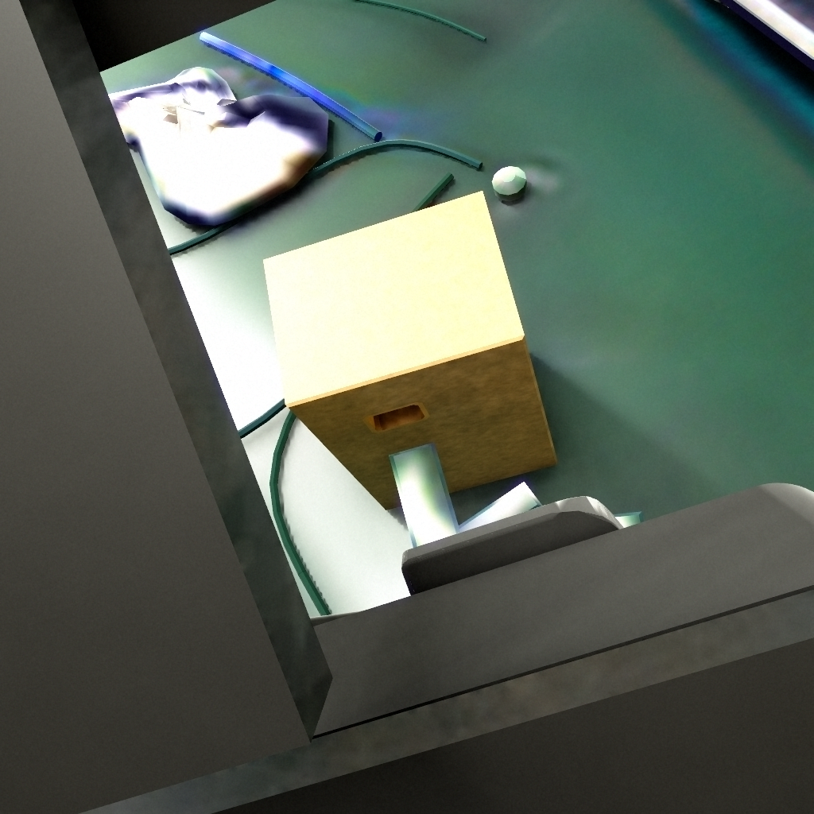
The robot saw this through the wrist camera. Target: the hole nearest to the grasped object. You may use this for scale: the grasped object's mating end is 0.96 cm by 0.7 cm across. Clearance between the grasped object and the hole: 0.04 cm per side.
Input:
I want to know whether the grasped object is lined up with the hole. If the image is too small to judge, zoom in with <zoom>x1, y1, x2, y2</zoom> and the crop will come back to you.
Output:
<zoom>300, 370, 490, 560</zoom>
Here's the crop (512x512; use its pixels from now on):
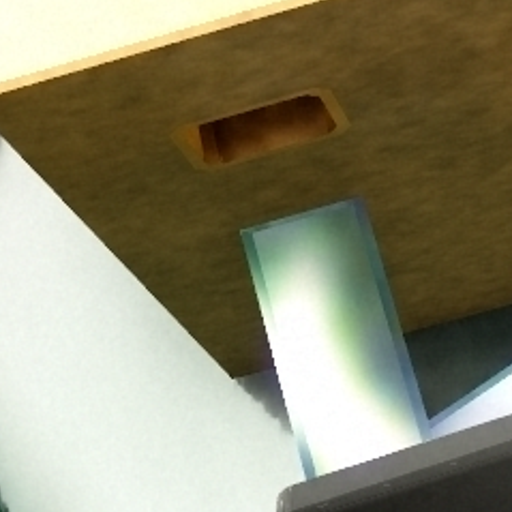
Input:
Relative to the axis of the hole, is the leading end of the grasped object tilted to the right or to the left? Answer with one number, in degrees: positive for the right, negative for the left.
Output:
0
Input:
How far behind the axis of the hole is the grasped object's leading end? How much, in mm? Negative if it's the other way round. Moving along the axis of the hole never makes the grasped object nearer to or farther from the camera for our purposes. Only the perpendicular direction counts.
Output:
0.5
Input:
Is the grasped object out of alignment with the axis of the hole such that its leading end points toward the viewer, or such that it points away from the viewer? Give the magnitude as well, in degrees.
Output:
away, 1 degree
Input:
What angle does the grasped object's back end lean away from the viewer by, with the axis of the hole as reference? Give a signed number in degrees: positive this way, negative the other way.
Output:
-1
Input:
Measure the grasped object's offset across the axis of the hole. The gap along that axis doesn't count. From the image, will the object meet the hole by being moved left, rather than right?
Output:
Yes
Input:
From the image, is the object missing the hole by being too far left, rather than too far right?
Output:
No
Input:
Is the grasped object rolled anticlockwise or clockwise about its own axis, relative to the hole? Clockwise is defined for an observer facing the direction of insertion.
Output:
clockwise
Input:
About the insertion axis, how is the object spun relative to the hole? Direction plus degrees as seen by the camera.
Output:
CW 7°
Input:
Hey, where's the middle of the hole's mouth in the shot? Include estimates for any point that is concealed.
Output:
(261, 130)
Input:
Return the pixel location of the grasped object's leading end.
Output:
(305, 224)
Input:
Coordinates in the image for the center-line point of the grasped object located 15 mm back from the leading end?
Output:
(347, 419)
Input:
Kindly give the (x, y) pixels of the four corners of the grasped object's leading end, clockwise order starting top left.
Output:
(237, 219), (362, 191), (371, 228), (250, 256)
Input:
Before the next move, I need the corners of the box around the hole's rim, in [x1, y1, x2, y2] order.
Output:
[180, 91, 339, 167]
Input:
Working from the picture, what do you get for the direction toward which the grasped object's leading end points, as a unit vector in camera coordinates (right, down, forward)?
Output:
[-0.19, -0.88, 0.44]
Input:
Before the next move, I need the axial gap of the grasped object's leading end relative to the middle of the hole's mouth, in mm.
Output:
7.7 mm
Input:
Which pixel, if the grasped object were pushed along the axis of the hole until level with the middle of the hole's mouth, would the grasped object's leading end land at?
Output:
(284, 128)
